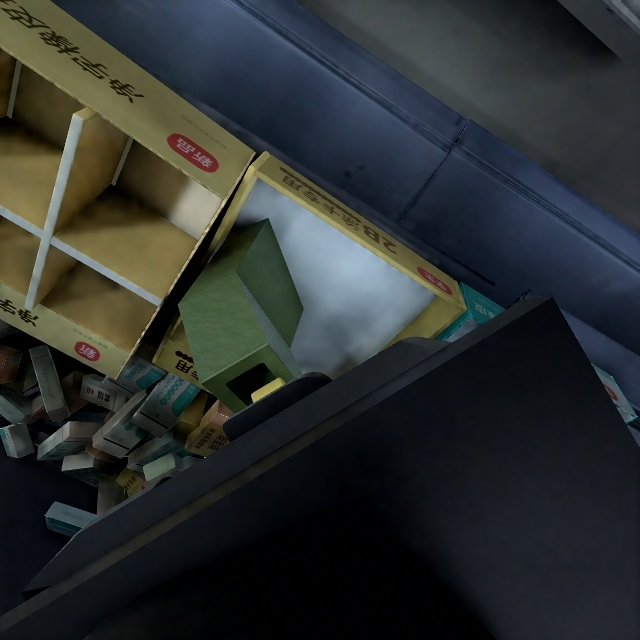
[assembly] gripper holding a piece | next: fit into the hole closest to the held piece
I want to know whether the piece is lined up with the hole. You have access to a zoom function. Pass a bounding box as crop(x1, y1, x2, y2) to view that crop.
crop(200, 340, 360, 500)
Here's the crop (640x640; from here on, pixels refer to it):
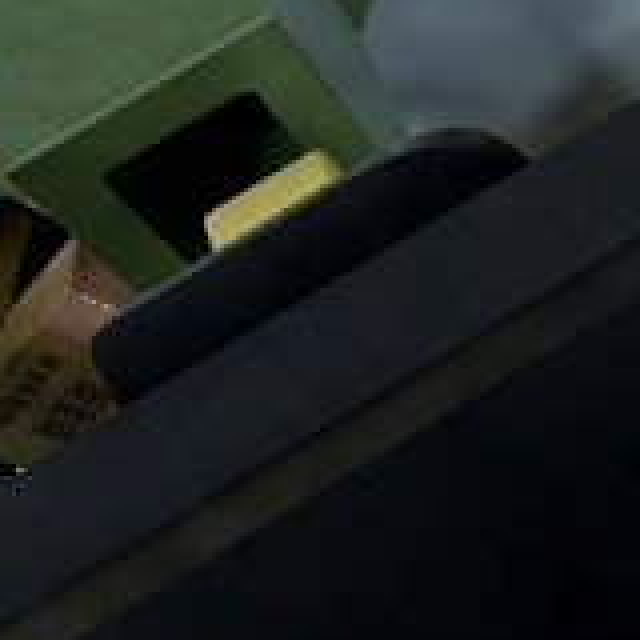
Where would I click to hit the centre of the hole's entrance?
(239, 201)
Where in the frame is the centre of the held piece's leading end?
(314, 244)
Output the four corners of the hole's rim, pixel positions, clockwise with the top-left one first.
(97, 176), (251, 86), (364, 223), (228, 303)
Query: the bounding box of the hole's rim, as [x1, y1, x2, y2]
[97, 86, 364, 303]
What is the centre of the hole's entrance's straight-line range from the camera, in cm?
18.1 cm
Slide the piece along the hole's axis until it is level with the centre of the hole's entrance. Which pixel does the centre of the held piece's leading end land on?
(300, 212)
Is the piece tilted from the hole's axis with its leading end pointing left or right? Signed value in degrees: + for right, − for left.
0
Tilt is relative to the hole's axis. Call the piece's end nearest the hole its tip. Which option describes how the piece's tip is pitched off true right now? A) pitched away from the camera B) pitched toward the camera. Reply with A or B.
A
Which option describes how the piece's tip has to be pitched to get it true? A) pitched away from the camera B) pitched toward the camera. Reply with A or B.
B
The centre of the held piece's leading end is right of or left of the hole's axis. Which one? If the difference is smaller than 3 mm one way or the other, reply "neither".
Right
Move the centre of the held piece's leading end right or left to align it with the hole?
Left
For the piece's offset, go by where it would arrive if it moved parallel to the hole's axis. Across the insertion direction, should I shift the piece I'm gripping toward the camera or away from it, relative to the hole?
I should shift it toward the camera.
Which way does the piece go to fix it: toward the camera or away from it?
Toward the camera, 6.0 mm.
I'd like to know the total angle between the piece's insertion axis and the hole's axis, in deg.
5
